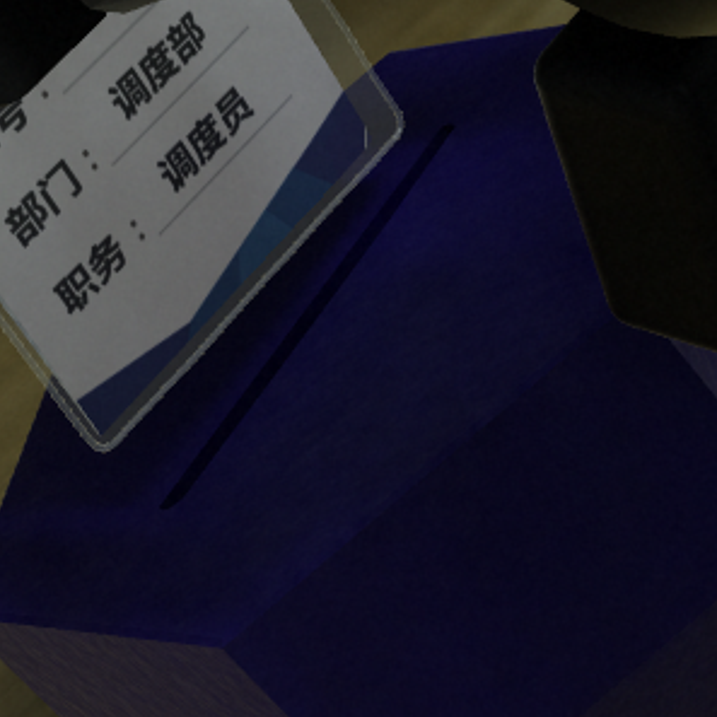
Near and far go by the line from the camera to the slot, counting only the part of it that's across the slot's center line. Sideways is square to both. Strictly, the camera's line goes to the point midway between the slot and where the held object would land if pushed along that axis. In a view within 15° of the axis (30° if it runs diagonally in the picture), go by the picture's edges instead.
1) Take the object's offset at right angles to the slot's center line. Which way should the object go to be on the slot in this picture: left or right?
right
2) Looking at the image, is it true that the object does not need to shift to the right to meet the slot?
No
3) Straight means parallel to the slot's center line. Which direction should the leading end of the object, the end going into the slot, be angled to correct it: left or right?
right
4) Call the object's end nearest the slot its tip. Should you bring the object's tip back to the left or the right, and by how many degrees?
The right, 7°
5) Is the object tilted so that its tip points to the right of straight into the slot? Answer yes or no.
no
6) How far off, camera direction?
2.1 mm too far from the camera.
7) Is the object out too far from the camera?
Yes
